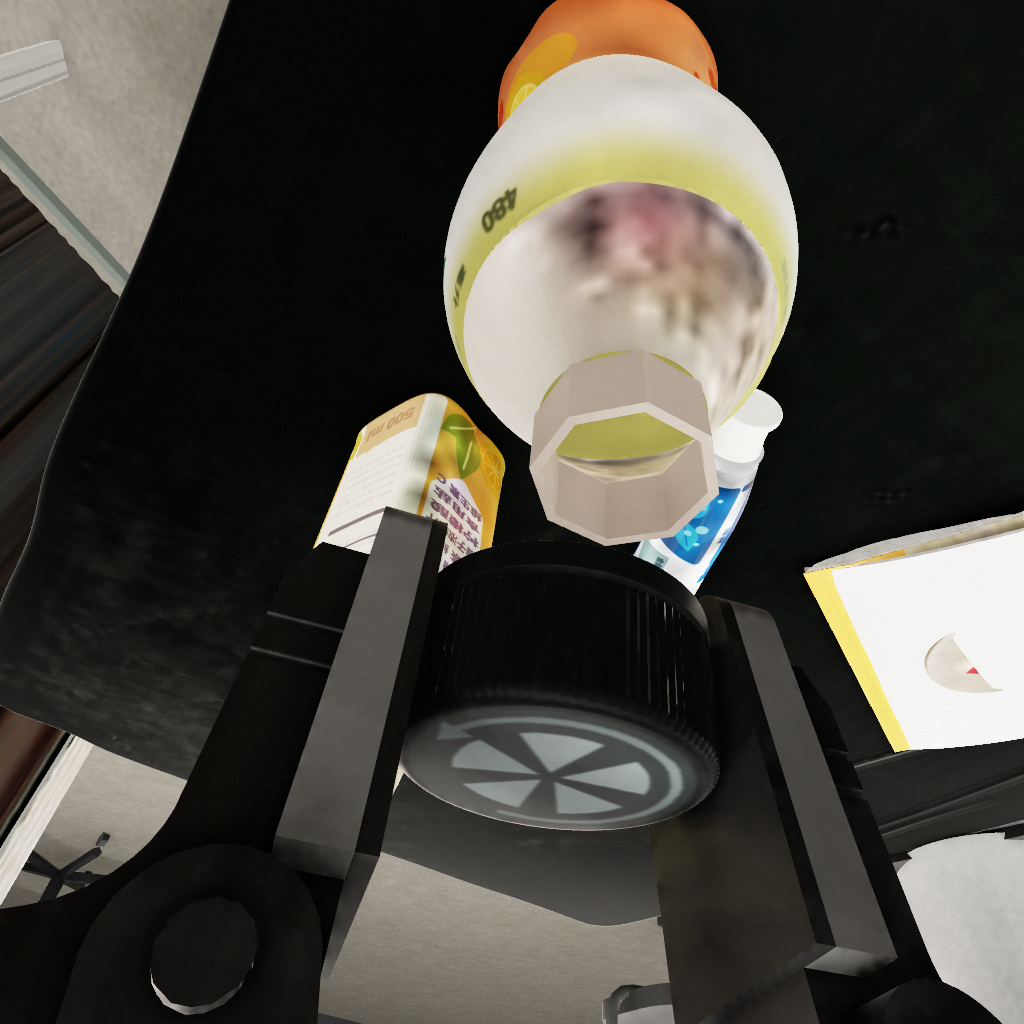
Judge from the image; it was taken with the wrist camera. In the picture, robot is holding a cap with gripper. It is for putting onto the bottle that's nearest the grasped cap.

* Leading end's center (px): (559,632)
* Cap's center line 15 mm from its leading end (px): (550,765)
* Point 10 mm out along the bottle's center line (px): (627,533)
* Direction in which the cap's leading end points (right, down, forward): [0.11, -0.73, 0.67]
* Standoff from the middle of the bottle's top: 25.2 mm
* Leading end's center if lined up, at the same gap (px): (631,632)
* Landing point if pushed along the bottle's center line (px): (567,483)

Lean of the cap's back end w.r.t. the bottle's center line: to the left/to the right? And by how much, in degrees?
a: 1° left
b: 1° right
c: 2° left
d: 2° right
c

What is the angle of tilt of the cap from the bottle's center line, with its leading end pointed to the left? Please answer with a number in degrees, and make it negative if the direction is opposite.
-2

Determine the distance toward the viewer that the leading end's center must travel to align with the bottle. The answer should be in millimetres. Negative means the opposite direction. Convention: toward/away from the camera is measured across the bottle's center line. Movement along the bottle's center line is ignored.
0.2

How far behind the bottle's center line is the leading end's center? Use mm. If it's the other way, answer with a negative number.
0.2

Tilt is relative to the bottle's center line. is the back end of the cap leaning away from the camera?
yes
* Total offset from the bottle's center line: 7.8 mm
